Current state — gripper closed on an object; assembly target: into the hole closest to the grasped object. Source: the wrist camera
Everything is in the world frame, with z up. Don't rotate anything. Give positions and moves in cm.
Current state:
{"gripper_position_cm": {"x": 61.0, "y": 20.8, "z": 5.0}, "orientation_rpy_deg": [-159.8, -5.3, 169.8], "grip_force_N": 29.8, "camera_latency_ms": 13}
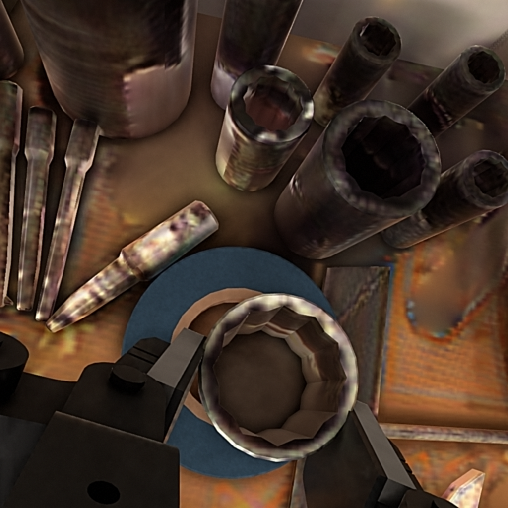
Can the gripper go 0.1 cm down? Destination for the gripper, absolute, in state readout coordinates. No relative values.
{"x": 61.0, "y": 20.8, "z": 4.9}
